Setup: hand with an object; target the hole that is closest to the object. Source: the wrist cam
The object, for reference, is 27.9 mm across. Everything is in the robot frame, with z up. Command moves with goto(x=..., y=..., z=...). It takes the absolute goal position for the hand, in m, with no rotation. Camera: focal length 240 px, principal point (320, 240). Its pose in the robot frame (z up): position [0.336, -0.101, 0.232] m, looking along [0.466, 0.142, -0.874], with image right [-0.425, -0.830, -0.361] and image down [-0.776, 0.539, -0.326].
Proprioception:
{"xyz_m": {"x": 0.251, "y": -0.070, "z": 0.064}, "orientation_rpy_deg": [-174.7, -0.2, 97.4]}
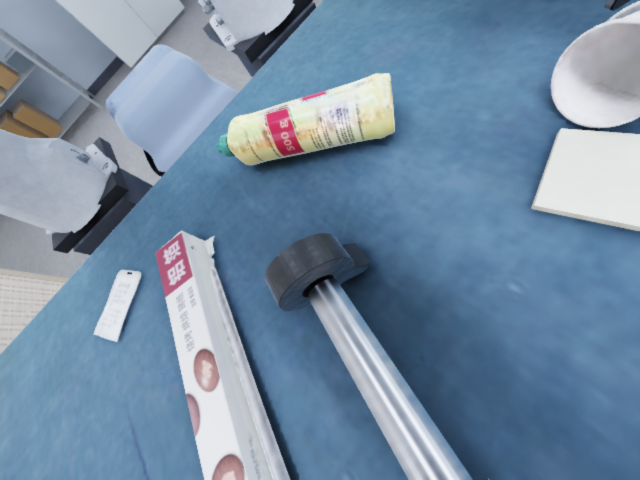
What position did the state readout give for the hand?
{"x": 0.251, "y": -0.070, "z": 0.064}
